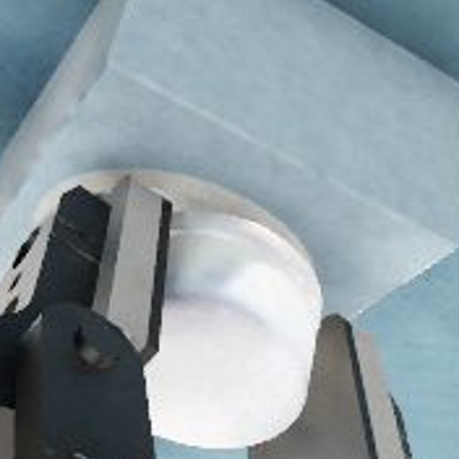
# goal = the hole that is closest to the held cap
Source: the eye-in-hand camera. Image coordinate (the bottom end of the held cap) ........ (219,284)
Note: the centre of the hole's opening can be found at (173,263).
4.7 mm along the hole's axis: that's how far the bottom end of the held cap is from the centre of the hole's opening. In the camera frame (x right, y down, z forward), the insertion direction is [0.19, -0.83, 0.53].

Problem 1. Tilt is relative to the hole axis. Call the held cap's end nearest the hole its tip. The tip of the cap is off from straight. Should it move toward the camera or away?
toward
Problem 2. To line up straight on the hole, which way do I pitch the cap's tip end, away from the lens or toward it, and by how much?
Toward the lens, 11°
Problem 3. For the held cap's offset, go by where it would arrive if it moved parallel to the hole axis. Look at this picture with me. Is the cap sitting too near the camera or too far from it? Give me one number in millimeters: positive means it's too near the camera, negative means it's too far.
+5 mm
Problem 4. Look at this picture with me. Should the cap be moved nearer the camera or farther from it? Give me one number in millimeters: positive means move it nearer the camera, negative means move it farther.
-5 mm
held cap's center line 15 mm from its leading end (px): (199,362)
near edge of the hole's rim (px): (188,193)
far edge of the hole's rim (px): (161,321)
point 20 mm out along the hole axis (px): (142,378)
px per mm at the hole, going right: 6.7
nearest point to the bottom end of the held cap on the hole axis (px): (166,289)
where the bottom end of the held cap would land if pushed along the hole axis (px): (225,258)
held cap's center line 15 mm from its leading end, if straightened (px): (197,374)
